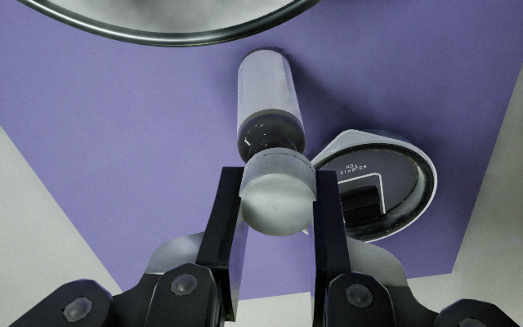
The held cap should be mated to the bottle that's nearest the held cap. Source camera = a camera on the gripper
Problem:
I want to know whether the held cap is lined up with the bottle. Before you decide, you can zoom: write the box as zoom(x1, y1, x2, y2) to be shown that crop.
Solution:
zoom(180, 80, 340, 240)
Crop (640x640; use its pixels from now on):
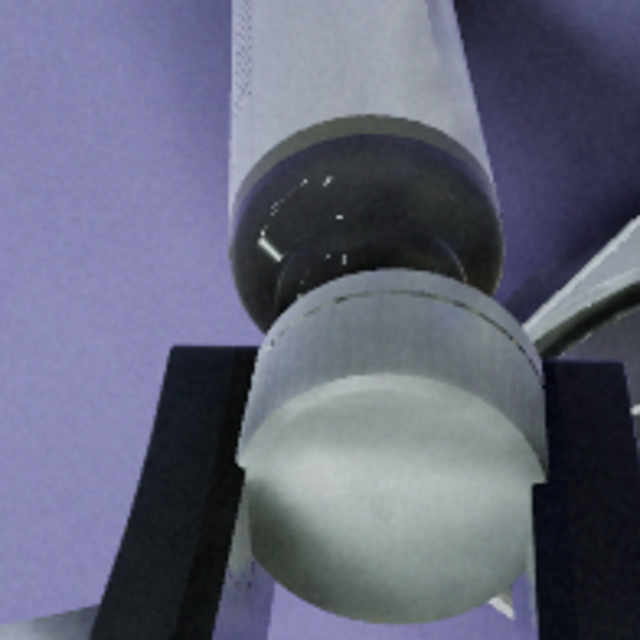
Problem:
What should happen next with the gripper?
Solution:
Tilt the held cap's tail end 6° right and 10° farther from the camera, pivoting on its leading end. Shift the held cap 1 mm left and 4 mm farther from the camera. Then guide it straight on.
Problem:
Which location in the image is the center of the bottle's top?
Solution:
(375, 332)
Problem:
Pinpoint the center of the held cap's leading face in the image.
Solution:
(398, 396)
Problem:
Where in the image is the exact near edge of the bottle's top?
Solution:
(366, 254)
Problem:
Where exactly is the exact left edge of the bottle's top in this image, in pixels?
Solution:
(277, 343)
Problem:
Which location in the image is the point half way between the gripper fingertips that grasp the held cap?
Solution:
(398, 455)
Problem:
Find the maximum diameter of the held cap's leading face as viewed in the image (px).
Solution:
294
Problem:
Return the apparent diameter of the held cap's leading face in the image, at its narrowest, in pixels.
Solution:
245
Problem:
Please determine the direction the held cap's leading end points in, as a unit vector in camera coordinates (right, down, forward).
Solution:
[0.08, -0.51, 0.86]
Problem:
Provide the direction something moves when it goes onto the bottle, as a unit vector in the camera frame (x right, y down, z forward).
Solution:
[-0.04, -0.64, 0.77]
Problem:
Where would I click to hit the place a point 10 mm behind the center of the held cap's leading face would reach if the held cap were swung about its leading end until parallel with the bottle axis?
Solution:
(410, 495)
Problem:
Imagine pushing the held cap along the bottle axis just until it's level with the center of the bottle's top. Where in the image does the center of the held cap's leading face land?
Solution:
(385, 289)
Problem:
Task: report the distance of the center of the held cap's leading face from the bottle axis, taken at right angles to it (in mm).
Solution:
4
